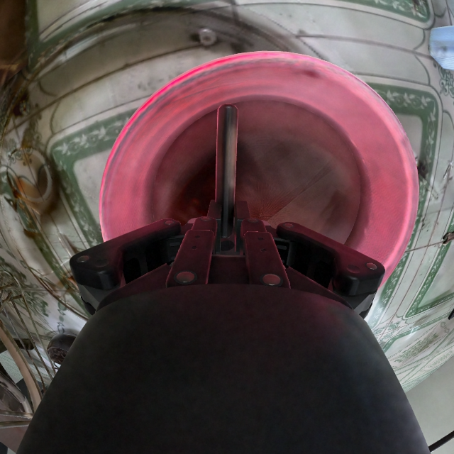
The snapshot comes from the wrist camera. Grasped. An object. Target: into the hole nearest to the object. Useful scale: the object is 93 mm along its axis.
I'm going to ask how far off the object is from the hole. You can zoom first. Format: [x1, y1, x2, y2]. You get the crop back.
[160, 180, 270, 290]
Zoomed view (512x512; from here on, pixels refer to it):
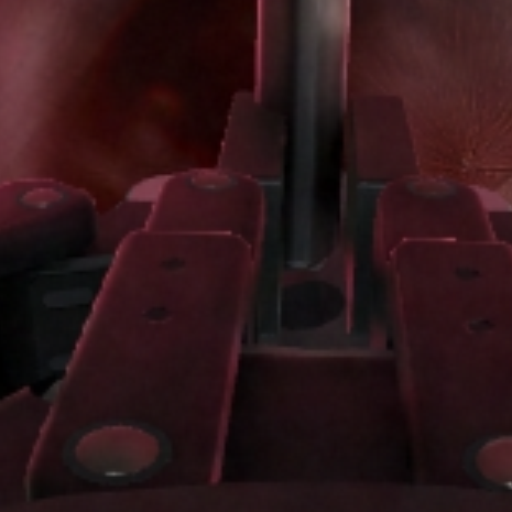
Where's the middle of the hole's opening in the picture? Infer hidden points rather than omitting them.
[304, 304]
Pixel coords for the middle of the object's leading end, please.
[295, 267]
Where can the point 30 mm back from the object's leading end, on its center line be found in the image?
[301, 81]
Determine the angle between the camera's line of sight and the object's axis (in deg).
64°
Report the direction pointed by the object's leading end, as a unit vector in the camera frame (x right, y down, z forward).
[-0.03, 0.92, 0.39]
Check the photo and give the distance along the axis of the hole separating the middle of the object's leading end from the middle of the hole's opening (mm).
13.4 mm
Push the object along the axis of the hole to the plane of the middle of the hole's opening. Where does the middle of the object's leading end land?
[304, 333]
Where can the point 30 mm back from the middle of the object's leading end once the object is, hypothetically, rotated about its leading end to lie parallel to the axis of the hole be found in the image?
[272, 95]
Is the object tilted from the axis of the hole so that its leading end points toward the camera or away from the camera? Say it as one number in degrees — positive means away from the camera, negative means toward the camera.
-9
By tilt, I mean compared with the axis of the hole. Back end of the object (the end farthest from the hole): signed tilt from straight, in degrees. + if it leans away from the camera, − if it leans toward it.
9°
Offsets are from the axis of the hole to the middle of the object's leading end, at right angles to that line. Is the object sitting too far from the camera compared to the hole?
No
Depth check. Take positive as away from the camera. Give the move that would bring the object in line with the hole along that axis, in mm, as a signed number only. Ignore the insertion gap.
+8.0
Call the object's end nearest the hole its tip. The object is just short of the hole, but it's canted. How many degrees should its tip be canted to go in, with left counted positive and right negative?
-9°
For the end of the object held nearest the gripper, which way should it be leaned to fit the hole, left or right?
left
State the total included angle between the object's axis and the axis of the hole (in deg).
13°
